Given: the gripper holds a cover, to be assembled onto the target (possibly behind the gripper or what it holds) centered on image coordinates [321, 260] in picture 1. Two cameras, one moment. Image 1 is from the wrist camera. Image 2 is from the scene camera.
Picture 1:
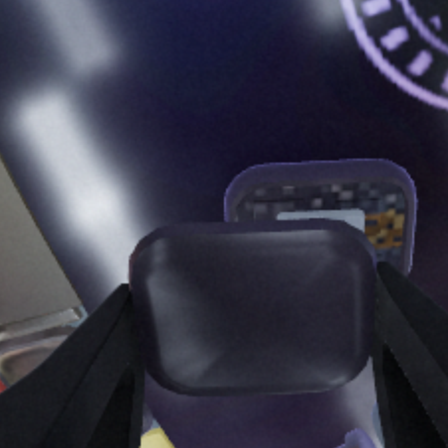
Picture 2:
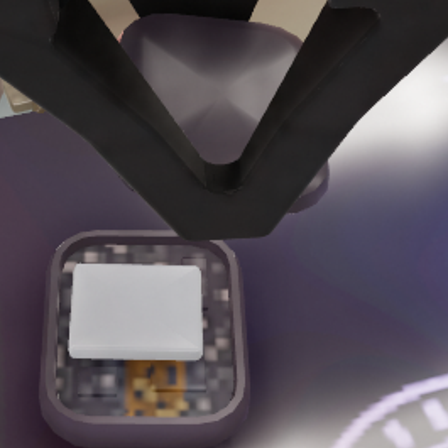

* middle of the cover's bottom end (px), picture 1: (254, 310)
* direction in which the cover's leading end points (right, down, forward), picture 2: [-0.13, 0.59, 0.80]
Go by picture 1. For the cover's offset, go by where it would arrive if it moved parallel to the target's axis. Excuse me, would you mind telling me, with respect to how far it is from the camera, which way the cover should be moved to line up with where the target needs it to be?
Farther from the camera
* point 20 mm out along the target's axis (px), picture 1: (331, 314)
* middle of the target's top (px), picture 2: (136, 305)
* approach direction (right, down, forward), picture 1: [-0.02, -0.33, 0.94]
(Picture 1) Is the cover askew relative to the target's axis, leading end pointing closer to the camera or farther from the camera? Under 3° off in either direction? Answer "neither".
farther
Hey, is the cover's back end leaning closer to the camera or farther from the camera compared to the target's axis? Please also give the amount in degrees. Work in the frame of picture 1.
closer, 6.3°
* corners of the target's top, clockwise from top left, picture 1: (276, 217), (366, 213), (360, 298), (277, 303)
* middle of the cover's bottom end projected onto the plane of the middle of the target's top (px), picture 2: (205, 240)
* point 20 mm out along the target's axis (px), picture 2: (138, 236)
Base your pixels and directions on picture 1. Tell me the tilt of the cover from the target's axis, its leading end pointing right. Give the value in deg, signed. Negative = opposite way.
-0.7
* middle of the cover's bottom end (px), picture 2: (217, 114)
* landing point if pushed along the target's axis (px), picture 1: (252, 215)
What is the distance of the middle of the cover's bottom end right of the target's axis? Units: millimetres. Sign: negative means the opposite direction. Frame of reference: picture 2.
12.0
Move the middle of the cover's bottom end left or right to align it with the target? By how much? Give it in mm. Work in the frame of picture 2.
left, 12.0 mm
